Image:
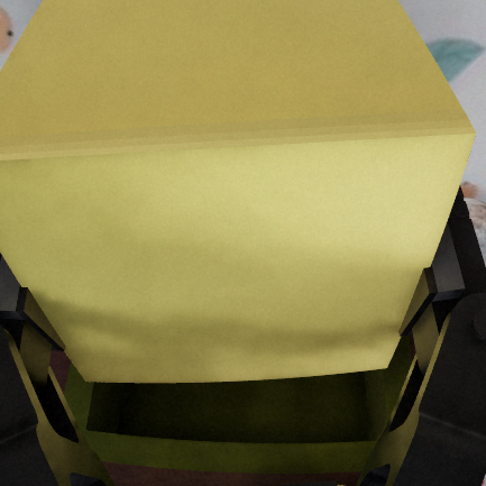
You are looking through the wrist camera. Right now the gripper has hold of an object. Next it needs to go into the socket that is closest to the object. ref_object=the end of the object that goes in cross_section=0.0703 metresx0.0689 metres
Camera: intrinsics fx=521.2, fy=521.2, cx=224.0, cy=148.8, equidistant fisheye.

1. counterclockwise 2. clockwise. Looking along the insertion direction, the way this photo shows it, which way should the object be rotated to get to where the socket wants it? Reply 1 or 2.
2

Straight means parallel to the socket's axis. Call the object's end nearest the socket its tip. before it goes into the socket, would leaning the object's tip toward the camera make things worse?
yes

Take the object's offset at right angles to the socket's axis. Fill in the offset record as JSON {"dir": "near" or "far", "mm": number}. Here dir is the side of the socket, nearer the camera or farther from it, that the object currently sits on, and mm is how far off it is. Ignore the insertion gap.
{"dir": "far", "mm": 9}

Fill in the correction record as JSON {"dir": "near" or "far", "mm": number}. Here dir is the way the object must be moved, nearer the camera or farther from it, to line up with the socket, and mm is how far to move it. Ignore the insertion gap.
{"dir": "near", "mm": 9}

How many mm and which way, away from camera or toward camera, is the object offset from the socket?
9 mm away from the camera.
